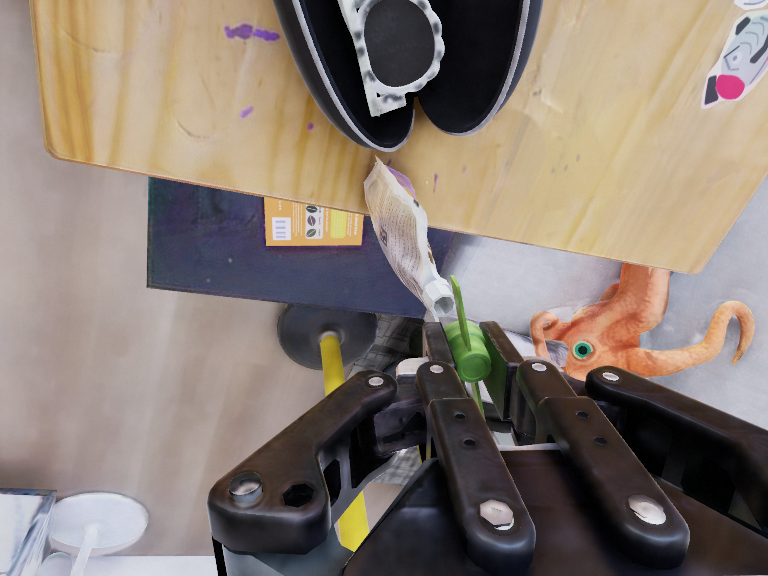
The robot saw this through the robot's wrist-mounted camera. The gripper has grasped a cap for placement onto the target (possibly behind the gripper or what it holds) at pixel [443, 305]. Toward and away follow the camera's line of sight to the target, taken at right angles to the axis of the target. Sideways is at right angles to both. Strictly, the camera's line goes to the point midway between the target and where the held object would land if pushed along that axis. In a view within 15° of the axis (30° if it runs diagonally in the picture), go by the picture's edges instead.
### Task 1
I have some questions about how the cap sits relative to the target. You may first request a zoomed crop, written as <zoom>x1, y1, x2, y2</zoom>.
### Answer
<zoom>410, 260, 560, 410</zoom>
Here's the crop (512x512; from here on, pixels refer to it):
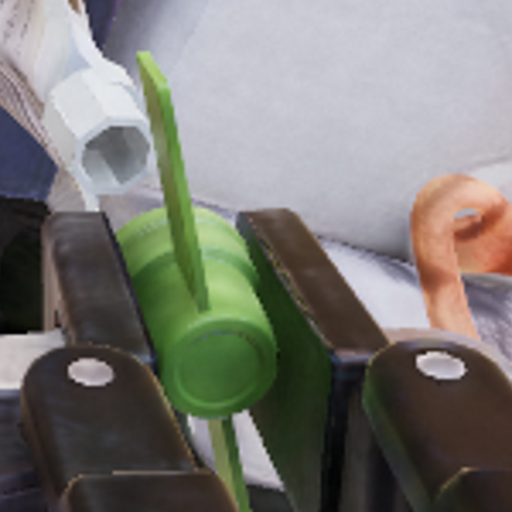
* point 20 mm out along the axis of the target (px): (172, 248)
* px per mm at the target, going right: 7.8
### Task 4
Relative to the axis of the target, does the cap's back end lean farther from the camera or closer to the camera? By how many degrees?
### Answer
closer, 9.9°
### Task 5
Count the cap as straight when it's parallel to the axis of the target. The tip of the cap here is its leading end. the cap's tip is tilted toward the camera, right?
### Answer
no
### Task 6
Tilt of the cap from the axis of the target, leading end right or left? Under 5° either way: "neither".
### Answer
neither
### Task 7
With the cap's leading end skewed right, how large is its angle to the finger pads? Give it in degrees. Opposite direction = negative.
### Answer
-4.8
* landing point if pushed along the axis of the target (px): (104, 164)
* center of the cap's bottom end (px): (170, 272)
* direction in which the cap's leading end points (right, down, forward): [-0.10, -0.39, 0.91]
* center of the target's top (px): (115, 156)
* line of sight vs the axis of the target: 39.0°
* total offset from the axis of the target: 1.7 mm
